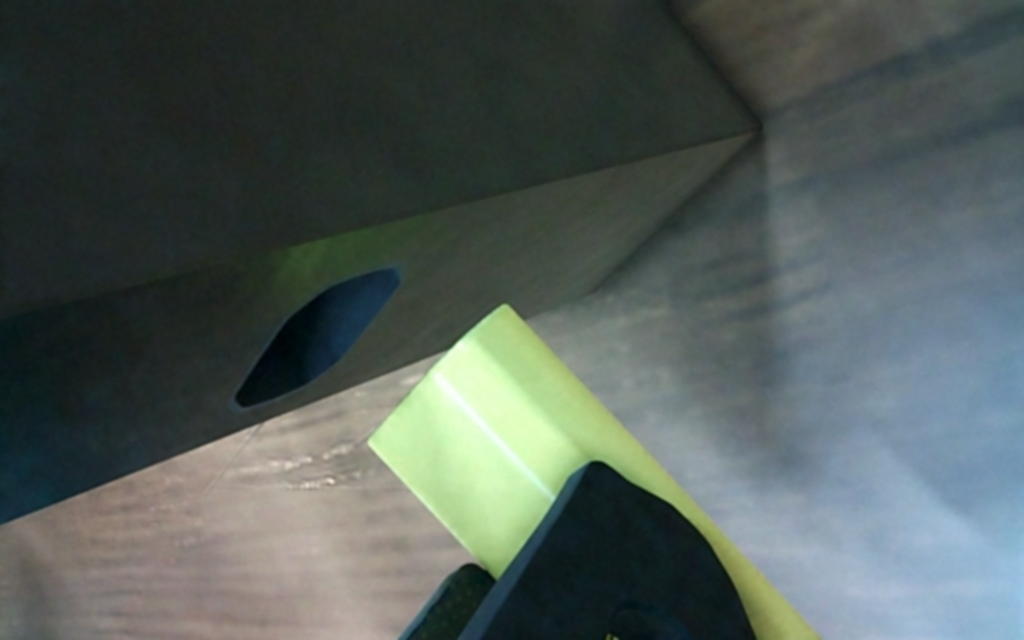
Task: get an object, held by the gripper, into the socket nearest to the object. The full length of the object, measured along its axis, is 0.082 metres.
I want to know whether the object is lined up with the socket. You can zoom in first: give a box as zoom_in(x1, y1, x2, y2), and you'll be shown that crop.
zoom_in(210, 50, 790, 630)
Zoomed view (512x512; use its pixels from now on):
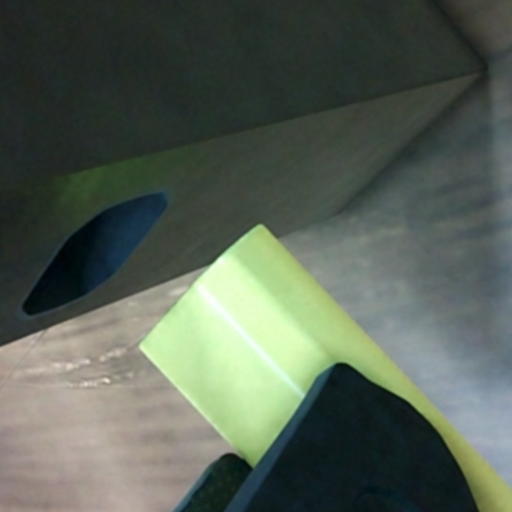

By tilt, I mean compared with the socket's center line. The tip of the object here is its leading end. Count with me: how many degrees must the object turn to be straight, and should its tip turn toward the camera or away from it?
8 degrees, away from the camera.

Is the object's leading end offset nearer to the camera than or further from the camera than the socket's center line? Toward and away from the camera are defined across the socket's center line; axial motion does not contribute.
Nearer

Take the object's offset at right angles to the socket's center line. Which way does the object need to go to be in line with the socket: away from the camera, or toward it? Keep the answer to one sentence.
It needs to go away from the camera.

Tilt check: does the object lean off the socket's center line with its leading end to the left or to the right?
Left

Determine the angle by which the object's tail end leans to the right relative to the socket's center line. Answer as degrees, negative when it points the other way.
10

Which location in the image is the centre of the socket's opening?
(94, 256)

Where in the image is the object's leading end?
(197, 287)

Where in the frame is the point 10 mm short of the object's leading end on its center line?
(252, 345)

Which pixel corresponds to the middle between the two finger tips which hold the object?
(316, 437)

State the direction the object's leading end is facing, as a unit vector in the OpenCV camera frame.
[-0.69, -0.72, 0.06]

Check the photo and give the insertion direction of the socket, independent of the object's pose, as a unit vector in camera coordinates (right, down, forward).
[-0.55, -0.80, 0.22]

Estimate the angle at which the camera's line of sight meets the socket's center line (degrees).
72

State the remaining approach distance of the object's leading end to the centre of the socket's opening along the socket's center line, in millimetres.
10.8 mm

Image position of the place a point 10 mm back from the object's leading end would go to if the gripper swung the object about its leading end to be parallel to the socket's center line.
(241, 353)
